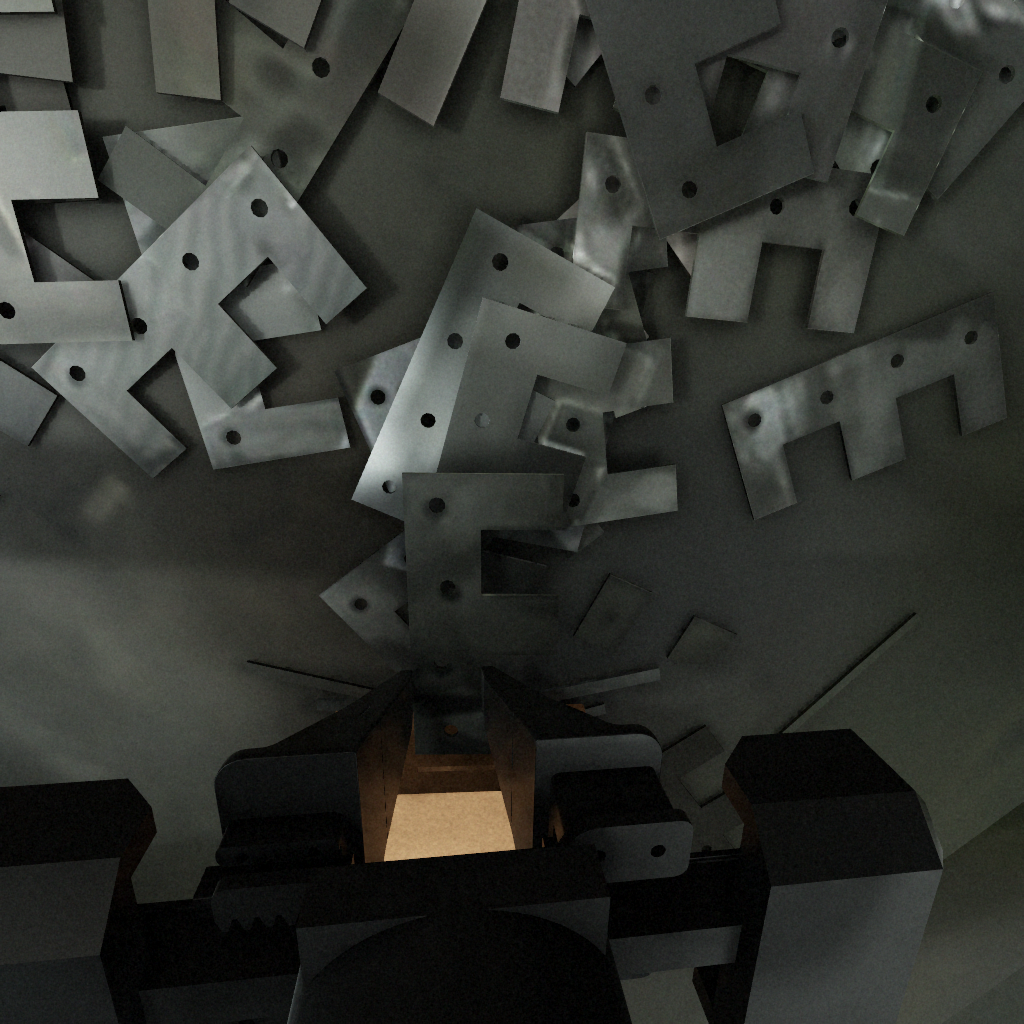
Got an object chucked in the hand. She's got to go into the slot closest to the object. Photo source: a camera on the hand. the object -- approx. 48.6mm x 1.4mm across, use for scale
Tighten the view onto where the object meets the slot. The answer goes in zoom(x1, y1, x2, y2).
zoom(230, 430, 670, 870)
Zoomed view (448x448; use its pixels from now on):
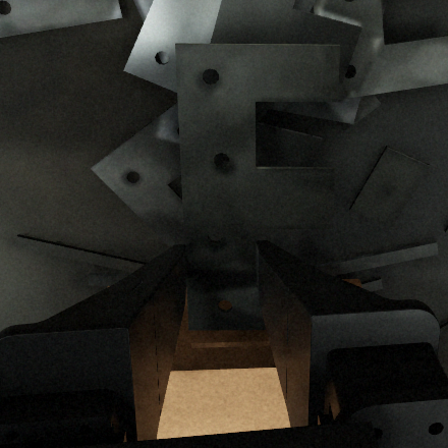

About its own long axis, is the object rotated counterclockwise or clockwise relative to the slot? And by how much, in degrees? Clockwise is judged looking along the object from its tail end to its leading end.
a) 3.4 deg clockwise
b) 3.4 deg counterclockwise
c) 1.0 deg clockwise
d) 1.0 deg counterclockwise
a

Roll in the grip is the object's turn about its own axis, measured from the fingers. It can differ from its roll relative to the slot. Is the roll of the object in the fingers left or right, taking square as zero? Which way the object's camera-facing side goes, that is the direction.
left

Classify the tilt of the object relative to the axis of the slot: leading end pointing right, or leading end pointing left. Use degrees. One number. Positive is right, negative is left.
0.9

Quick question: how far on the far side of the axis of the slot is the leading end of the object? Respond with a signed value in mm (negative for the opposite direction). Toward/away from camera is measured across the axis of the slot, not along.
-5

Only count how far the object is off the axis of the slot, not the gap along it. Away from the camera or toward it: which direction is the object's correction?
Away from the camera.

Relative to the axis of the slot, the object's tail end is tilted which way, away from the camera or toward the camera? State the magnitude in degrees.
away, 1.2 deg

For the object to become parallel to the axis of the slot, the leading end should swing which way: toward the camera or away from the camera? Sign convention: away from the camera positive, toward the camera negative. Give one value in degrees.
1.2
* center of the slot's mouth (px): [259, 343]
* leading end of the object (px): [258, 328]
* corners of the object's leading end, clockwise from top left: [189, 327], [328, 327], [328, 330], [188, 330]
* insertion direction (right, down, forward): [-0.03, 0.95, 0.32]
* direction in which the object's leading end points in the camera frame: [-0.01, 0.95, 0.30]
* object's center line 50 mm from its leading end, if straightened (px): [260, 202]
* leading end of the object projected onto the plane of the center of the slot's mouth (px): [258, 355]
